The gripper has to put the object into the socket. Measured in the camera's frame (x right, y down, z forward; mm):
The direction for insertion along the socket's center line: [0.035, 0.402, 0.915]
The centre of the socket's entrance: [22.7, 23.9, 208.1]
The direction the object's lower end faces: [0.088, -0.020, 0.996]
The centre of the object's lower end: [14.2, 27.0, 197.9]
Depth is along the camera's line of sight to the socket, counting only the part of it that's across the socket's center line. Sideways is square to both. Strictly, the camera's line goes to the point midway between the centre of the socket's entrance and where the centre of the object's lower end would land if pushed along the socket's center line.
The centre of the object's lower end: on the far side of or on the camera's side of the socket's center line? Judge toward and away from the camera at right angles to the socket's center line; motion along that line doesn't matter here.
camera's side
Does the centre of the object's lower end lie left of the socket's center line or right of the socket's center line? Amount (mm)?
left, 6.7 mm
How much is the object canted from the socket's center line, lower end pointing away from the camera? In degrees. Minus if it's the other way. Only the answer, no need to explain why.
25
